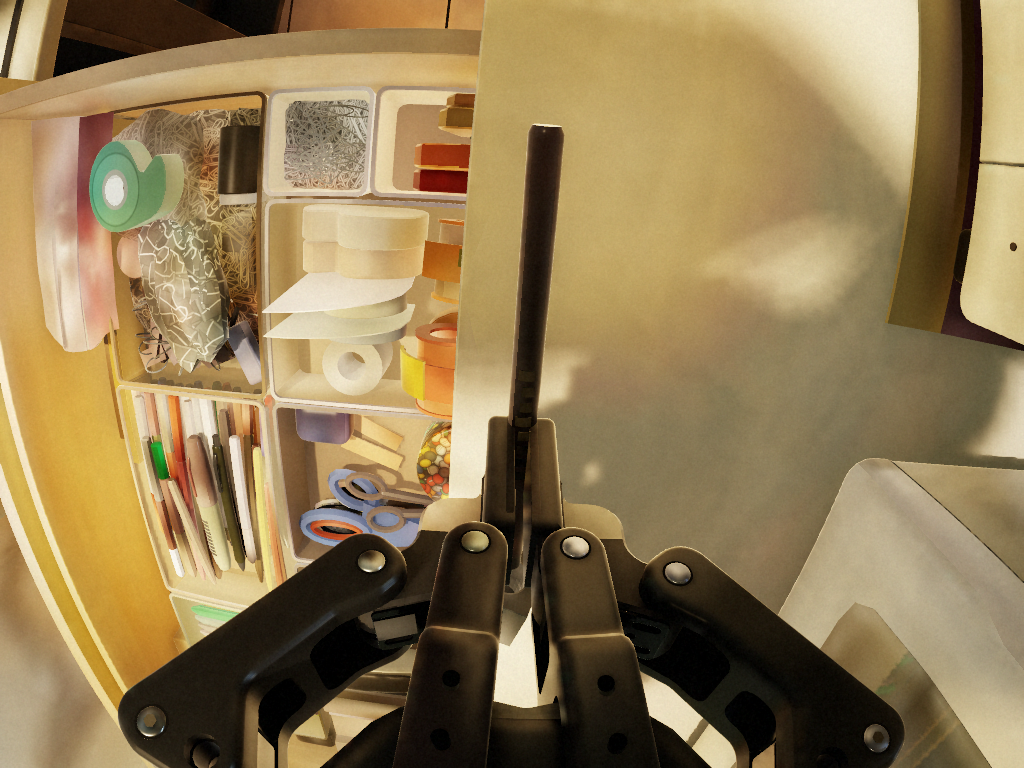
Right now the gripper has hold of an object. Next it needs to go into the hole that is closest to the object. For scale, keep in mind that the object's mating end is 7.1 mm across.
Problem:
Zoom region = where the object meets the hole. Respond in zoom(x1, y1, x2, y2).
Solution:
zoom(460, 540, 560, 640)
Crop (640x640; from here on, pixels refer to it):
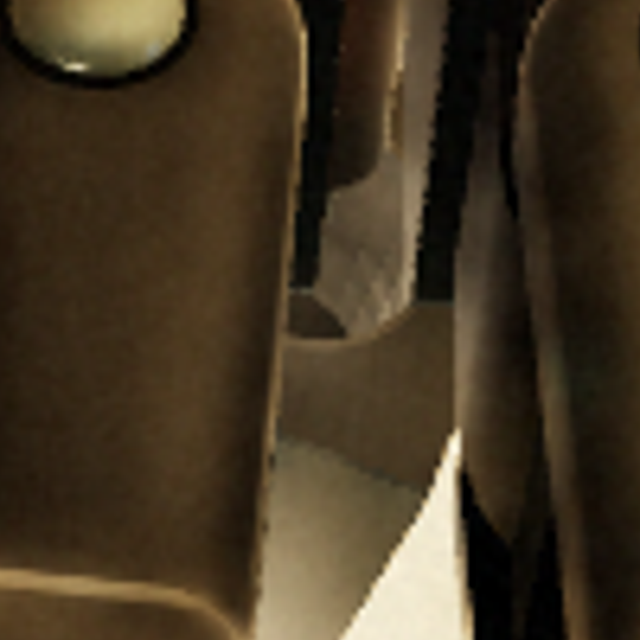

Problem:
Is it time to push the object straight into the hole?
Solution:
No. Swing the object's tail end 10° right and 11° closer to the camera, pivoting on its leading end. Then push it straight in.
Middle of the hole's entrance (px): (314, 228)
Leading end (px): (312, 219)
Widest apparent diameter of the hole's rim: 242 px
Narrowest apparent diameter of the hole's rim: 217 px
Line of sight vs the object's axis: 37°
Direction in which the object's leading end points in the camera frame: [-0.06, 0.85, 0.53]
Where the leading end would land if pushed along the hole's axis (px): (307, 232)
